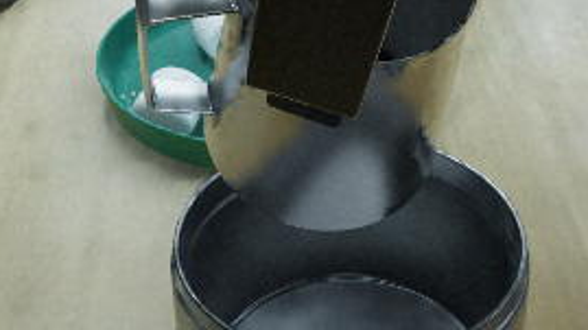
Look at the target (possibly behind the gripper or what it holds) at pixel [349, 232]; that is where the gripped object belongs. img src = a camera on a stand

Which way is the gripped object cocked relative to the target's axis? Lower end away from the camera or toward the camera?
Away
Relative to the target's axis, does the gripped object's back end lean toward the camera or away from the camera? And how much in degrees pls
25.0° toward
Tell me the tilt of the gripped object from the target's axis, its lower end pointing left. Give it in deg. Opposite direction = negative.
8.0
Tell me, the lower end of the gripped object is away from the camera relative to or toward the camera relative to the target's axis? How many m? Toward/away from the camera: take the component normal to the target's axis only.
0.030 m away
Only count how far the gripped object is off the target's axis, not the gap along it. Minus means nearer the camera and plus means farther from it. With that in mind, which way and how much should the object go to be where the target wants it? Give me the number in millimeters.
-30 mm
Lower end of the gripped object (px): (321,123)
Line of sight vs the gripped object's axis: 32.4°
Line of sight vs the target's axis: 51.5°
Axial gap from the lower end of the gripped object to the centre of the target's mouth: 0.022 m
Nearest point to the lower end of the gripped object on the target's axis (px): (348,175)
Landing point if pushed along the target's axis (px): (322,177)
